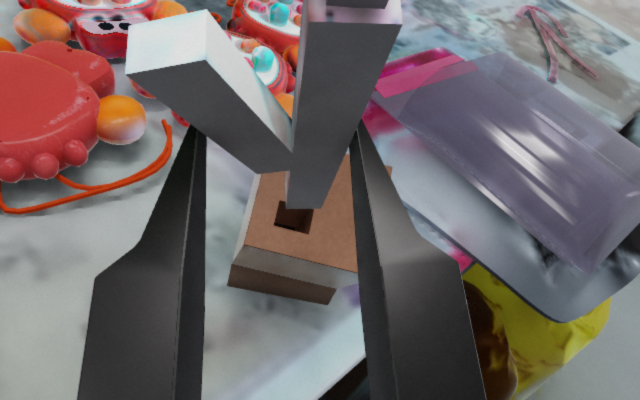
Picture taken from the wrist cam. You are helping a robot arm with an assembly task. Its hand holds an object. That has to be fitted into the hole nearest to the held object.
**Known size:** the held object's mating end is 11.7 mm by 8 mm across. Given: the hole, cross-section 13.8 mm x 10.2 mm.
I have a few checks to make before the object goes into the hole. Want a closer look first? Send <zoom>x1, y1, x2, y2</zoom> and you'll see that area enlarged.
<zoom>230, 120, 400, 290</zoom>
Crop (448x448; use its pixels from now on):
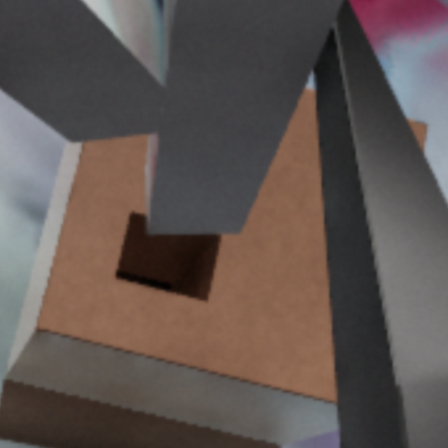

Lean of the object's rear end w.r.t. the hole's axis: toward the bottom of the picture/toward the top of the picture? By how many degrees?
down, 1 degree

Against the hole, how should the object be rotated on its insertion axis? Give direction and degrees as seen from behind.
Clockwise 14°

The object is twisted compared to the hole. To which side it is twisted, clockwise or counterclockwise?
Counterclockwise

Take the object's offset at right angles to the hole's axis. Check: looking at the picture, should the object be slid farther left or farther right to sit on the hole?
Farther right

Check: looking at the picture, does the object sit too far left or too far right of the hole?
Too far left

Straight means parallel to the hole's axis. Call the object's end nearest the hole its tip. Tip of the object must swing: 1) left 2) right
1

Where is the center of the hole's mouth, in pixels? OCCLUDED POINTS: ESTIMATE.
(169, 256)

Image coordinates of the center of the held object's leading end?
(192, 201)

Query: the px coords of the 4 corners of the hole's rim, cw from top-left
(130, 211), (221, 235), (207, 302), (114, 277)

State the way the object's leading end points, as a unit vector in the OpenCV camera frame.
[-0.12, 0.25, 0.96]

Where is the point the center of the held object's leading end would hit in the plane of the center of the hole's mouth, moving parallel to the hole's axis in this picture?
(141, 262)

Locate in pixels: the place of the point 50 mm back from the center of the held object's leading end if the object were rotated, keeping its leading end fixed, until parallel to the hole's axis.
(337, 30)
